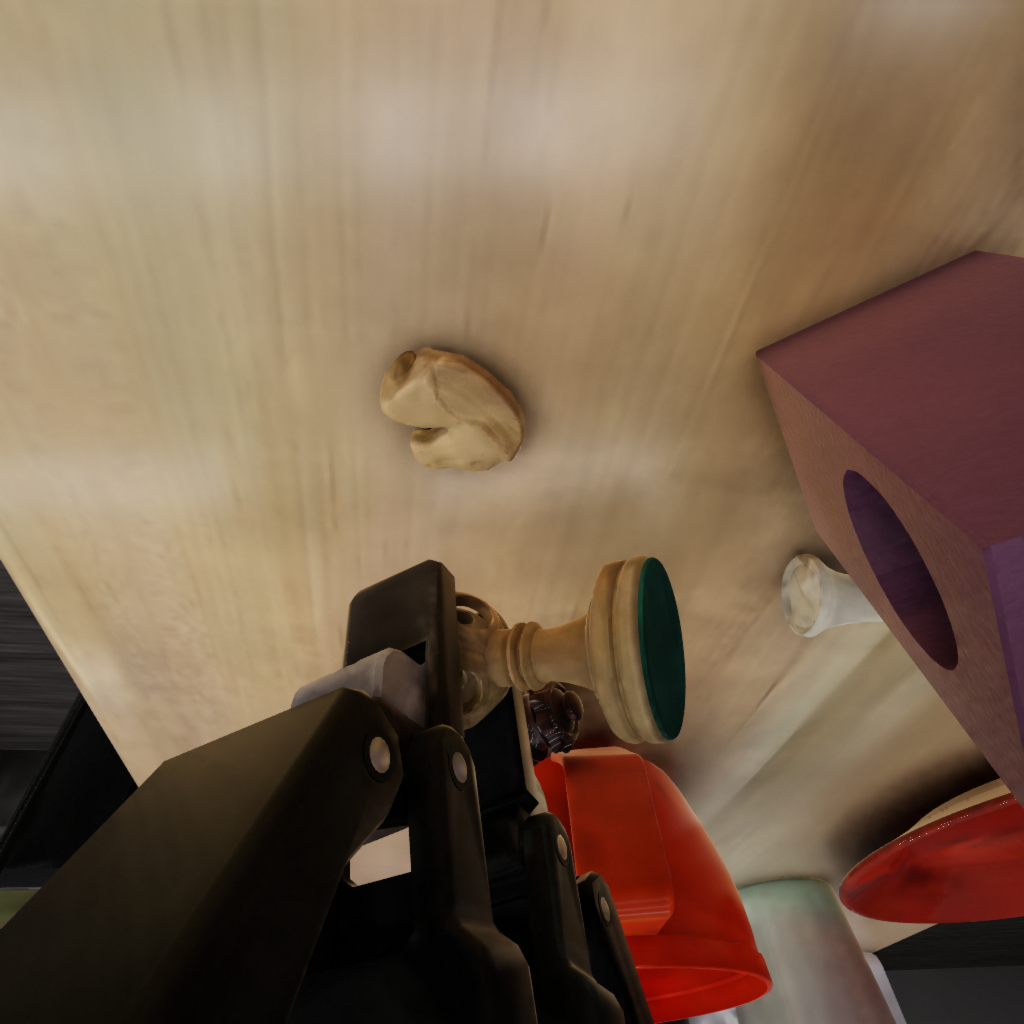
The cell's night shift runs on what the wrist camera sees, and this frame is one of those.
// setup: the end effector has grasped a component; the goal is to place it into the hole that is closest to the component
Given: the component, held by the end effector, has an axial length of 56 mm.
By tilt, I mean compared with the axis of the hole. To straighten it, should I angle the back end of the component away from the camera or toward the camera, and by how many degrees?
Toward the camera, 6 degrees
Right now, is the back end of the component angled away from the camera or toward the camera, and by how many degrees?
Away from the camera, 6 degrees
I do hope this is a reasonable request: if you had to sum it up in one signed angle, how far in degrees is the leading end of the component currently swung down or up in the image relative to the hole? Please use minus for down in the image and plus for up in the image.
-14°
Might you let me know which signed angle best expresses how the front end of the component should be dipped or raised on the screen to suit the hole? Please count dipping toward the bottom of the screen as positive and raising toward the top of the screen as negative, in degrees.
-14°
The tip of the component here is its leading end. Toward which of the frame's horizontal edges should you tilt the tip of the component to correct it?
Toward the top edge
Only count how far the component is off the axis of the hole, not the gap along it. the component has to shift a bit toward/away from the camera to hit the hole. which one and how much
away, 8.1 mm
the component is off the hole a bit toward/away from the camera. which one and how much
toward, 8.1 mm
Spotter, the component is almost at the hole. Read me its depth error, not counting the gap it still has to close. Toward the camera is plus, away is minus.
+8.1 mm
